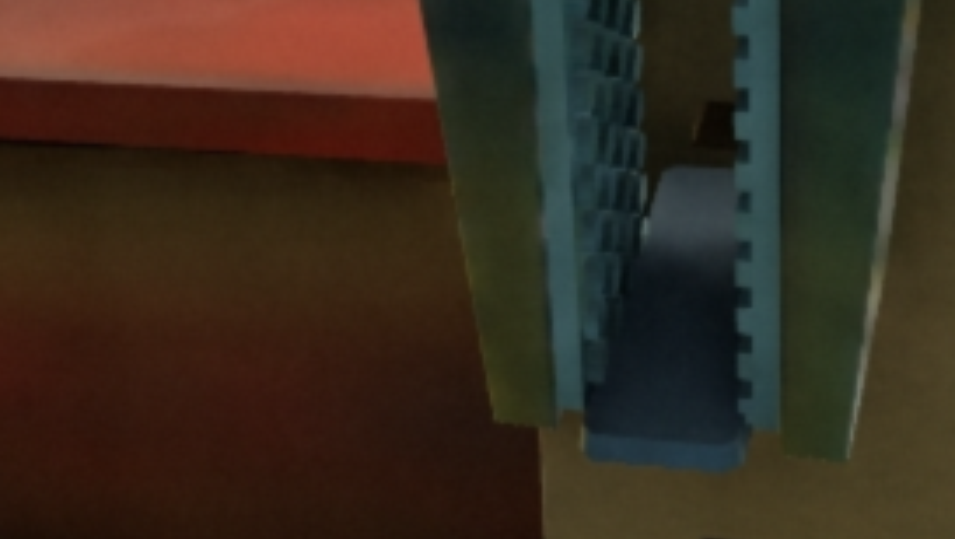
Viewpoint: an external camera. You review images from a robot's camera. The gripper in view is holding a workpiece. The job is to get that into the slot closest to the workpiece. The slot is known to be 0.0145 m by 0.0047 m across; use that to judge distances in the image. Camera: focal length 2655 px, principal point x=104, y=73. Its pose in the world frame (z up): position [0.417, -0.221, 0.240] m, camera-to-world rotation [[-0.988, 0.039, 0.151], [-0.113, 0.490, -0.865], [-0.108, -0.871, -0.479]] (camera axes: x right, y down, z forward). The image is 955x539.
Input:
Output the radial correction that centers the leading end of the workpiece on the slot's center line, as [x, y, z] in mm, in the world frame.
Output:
[-2.7, 0.7, 1.9]
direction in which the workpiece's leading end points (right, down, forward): [0.34, -0.56, 0.76]

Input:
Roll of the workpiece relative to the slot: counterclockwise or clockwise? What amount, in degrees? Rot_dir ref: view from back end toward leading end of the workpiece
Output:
counterclockwise, 3°
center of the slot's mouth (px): x=779, y=131
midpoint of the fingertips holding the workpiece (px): x=692, y=306
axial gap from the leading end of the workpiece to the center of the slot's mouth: 4.7 mm

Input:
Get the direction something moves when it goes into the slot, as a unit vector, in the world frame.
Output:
[-0.26, -0.97, 0.00]
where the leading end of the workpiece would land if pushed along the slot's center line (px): x=744, y=147

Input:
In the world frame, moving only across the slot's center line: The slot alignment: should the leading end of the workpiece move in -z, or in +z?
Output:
+z
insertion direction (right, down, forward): [0.36, -0.48, 0.80]
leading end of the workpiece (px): x=735, y=176

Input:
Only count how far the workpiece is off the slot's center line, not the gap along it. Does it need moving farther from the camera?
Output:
No.

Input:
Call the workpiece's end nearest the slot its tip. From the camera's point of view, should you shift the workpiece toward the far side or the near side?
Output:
The near side

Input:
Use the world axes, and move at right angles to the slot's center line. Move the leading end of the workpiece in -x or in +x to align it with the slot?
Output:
-x

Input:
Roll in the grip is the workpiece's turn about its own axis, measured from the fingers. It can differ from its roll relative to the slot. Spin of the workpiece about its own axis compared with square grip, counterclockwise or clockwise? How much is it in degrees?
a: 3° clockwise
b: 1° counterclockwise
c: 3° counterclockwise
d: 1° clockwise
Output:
c

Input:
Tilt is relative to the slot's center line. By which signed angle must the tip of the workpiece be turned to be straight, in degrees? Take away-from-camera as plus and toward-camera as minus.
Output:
+5°

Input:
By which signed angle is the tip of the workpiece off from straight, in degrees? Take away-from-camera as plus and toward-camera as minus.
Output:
-5°

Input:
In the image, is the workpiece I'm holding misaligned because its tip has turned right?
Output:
No

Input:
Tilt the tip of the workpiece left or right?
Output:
Right

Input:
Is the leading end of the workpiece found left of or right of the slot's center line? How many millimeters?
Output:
left, 2.2 mm

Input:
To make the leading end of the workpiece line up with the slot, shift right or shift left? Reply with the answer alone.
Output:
right
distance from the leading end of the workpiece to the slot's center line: 3.4 mm
